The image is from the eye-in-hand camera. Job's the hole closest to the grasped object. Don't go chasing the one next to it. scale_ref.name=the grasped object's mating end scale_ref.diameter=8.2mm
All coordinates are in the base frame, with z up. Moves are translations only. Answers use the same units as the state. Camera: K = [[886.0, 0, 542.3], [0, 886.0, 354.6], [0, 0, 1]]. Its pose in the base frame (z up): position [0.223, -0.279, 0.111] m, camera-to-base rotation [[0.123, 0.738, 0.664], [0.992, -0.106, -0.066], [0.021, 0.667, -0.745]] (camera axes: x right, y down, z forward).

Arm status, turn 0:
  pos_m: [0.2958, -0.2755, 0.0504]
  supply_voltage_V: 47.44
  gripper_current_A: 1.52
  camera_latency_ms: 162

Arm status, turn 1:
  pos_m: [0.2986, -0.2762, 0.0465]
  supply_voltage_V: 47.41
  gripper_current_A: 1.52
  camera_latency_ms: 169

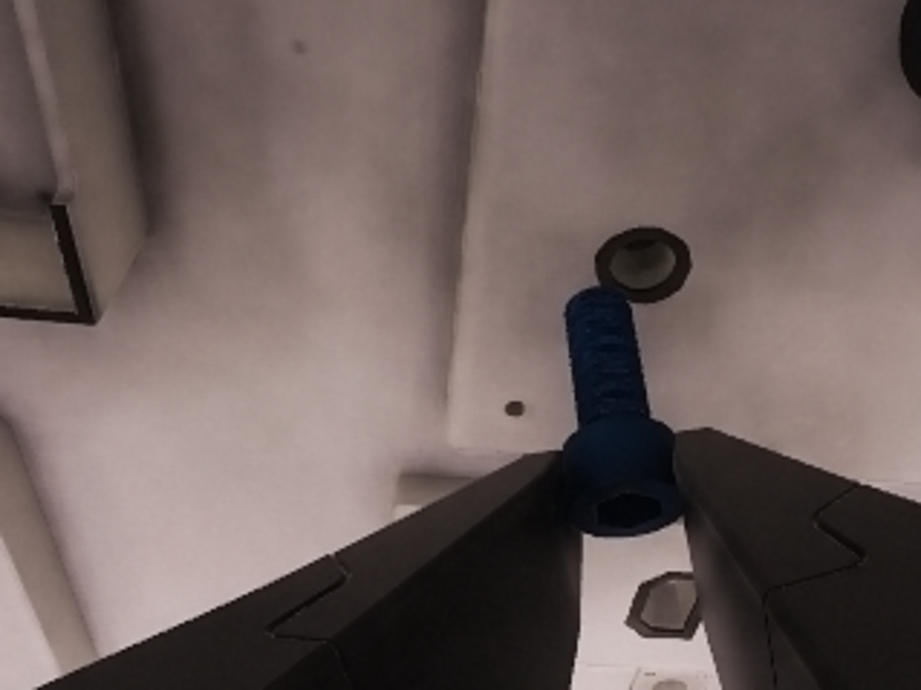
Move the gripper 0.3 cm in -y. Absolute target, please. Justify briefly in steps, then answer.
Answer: Now at [0.2986, -0.2762, 0.0465]
Move by [0.0000, -0.0030, 0.0000]
x: 0.2986 + 0.0000 = 0.2986
y: -0.2762 - 0.0030 = -0.2792
z: 0.0465 + 0.0000 = 0.0465
So: [0.2986, -0.2792, 0.0465]
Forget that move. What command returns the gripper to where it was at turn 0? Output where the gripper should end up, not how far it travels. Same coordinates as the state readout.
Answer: [0.2958, -0.2755, 0.0504]
